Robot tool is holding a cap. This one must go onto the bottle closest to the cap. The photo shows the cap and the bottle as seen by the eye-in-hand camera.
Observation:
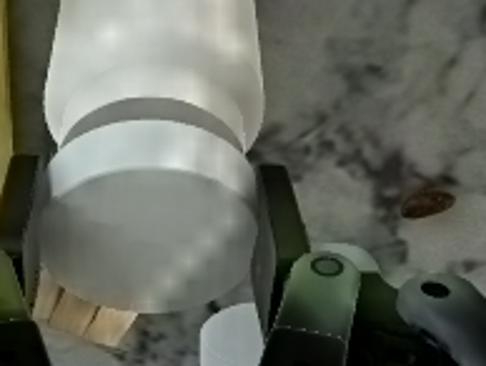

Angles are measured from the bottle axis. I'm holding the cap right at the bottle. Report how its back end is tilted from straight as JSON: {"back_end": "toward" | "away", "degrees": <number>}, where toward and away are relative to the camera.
{"back_end": "away", "degrees": 1.6}
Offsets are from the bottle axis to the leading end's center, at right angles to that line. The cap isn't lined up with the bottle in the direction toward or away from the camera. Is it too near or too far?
Too far
